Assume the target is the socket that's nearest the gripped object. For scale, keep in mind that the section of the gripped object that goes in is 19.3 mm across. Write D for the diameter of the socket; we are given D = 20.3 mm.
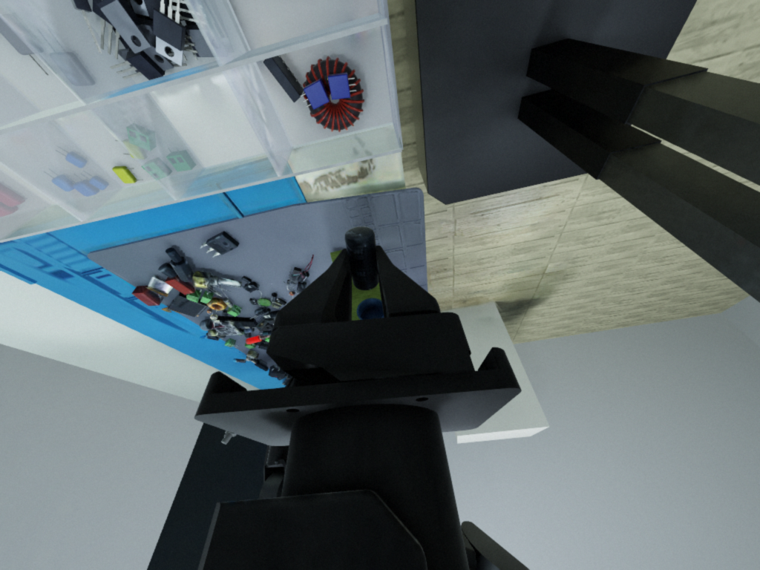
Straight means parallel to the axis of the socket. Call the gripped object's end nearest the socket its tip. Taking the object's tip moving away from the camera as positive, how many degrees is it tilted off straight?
-11°

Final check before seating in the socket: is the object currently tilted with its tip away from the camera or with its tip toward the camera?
It is tilted with its tip 11° toward the camera.

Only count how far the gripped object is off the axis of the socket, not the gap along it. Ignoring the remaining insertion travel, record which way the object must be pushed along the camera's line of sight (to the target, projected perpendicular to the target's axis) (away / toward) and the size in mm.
Toward, 10.6 mm

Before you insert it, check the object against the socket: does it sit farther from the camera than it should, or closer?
Farther
